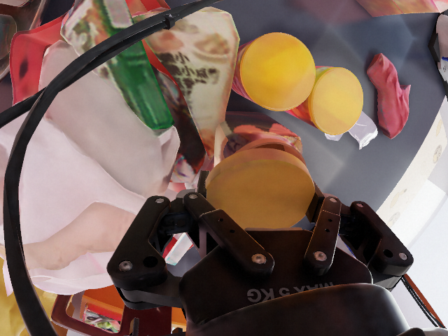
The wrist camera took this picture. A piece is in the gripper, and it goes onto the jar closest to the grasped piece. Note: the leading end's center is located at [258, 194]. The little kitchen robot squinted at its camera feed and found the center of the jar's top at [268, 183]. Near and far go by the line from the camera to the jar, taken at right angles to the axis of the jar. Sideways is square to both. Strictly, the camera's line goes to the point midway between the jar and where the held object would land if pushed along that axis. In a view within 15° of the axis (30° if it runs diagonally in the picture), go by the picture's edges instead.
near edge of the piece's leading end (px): [232, 154]
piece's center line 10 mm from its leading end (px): [259, 204]
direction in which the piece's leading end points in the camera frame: [0.01, -0.62, 0.78]
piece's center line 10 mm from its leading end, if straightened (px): [262, 202]
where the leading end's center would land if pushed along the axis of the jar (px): [251, 179]
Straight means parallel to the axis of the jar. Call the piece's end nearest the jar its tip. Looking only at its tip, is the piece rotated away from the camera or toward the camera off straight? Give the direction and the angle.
Toward the camera, 6°
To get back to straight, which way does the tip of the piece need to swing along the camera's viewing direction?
Away from the camera
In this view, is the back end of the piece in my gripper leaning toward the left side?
Yes
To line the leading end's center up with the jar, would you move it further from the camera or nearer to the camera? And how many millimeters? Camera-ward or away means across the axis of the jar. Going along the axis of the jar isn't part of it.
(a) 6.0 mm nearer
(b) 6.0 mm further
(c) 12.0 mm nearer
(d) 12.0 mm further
d
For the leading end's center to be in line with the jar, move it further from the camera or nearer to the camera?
further
